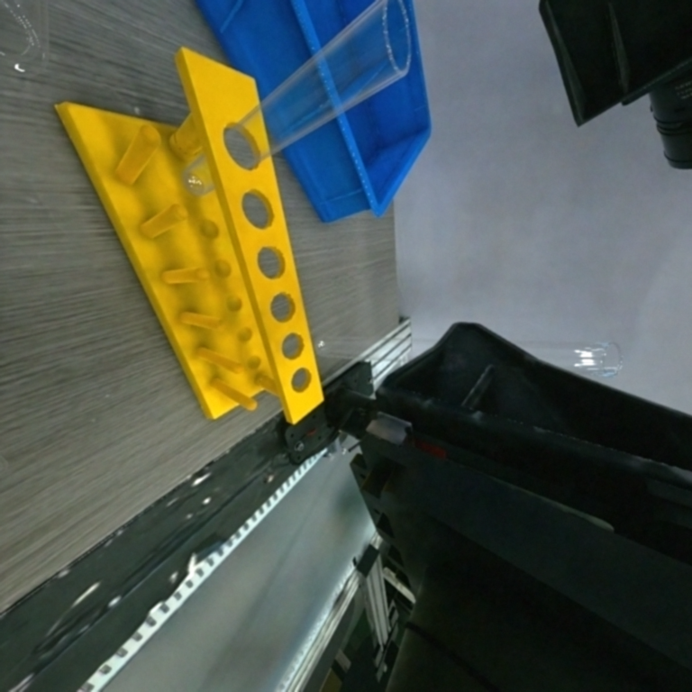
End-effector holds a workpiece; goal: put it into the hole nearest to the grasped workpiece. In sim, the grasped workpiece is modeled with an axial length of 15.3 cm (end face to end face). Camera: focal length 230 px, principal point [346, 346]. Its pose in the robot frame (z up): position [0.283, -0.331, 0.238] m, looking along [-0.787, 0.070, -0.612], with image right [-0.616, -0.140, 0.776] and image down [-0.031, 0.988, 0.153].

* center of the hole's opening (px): [293, 346]
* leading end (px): [316, 346]
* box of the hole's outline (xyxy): [281, 332, 303, 359]
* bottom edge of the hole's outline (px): [290, 359]
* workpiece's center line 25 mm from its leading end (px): [346, 347]
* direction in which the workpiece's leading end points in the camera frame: [-0.88, -0.04, 0.48]
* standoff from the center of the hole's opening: 24.4 mm
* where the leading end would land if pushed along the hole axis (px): [295, 341]
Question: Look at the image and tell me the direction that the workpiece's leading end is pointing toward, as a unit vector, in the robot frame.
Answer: [0.16, 0.12, -0.98]
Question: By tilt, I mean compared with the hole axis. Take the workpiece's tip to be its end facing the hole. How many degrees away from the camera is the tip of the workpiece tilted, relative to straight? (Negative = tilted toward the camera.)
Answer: -8°
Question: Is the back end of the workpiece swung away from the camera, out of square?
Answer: Yes
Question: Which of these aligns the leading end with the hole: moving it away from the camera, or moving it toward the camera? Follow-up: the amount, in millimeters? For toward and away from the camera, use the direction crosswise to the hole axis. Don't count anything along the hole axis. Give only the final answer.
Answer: 1.0 mm toward
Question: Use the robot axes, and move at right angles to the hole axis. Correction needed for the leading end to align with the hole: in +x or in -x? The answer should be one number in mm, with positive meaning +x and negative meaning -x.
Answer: 1.6
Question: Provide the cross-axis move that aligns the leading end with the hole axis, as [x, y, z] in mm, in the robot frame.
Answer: [1.6, 4.0, 0.0]
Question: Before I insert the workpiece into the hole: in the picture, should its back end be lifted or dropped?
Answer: Dropped
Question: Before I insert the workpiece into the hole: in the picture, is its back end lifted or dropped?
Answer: Lifted
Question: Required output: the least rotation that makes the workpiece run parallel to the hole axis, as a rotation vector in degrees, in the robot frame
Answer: [-7, 9, 0]
